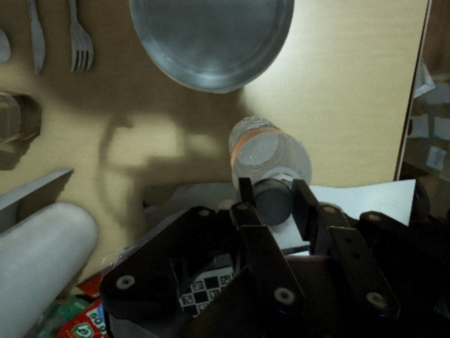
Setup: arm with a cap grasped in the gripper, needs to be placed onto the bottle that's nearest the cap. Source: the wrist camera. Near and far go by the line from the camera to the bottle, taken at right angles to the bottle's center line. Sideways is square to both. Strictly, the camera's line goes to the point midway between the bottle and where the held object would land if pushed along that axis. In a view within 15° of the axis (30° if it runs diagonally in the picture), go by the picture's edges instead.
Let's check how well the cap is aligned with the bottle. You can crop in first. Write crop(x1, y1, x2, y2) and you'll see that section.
crop(220, 120, 350, 250)
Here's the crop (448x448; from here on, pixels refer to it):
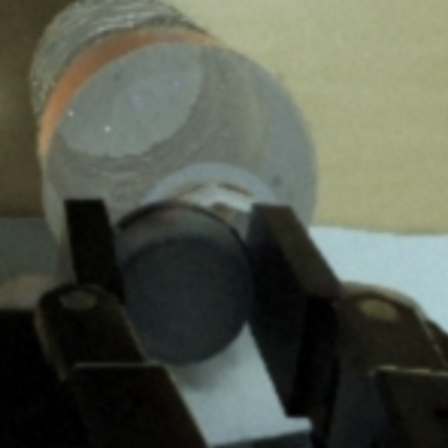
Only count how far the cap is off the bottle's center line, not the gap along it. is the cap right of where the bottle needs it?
no
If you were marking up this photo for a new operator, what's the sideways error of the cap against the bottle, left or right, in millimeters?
Left, 9.6 mm
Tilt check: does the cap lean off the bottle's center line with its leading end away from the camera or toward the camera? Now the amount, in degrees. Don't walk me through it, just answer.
Away, 1°
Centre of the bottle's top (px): (218,256)
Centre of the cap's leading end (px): (170,276)
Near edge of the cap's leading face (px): (136,208)
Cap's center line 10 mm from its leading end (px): (180,297)
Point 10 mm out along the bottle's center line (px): (230,276)
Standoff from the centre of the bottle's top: 3.9 mm
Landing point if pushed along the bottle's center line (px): (167,269)
